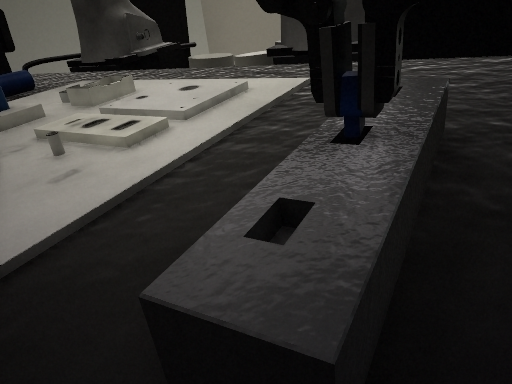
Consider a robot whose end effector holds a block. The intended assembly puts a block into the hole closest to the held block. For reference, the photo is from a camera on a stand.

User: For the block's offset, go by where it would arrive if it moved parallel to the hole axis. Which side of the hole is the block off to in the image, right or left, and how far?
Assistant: Right, 1.4 mm
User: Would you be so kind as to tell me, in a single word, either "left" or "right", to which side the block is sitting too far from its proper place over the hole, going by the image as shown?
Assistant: right
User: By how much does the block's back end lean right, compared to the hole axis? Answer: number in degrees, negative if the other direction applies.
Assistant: -1
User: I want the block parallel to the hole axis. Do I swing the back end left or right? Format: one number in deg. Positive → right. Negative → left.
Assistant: 1
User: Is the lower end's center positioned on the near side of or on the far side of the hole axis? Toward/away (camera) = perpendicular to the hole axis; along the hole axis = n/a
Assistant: far side
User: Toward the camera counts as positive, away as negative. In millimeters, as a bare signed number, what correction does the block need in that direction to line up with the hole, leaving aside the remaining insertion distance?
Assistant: 3.4
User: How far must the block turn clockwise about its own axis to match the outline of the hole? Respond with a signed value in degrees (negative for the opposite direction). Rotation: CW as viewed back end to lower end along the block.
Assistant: 7
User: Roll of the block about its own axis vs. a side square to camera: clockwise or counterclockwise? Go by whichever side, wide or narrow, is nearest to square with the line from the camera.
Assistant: clockwise
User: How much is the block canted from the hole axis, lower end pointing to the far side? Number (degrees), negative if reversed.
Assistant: 0
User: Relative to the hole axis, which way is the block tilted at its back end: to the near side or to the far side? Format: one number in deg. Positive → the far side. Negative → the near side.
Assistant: 0
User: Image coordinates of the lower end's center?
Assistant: (355, 130)
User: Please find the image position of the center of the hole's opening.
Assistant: (352, 134)
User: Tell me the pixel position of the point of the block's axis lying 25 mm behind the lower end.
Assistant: (354, 74)
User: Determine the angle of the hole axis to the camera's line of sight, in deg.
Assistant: 70°
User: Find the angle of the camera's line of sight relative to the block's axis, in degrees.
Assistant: 70°
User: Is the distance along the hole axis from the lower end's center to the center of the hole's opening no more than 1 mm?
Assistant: yes
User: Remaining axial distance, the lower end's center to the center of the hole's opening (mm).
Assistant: 0.6 mm
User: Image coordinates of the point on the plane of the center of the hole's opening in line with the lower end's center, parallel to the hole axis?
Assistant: (355, 131)
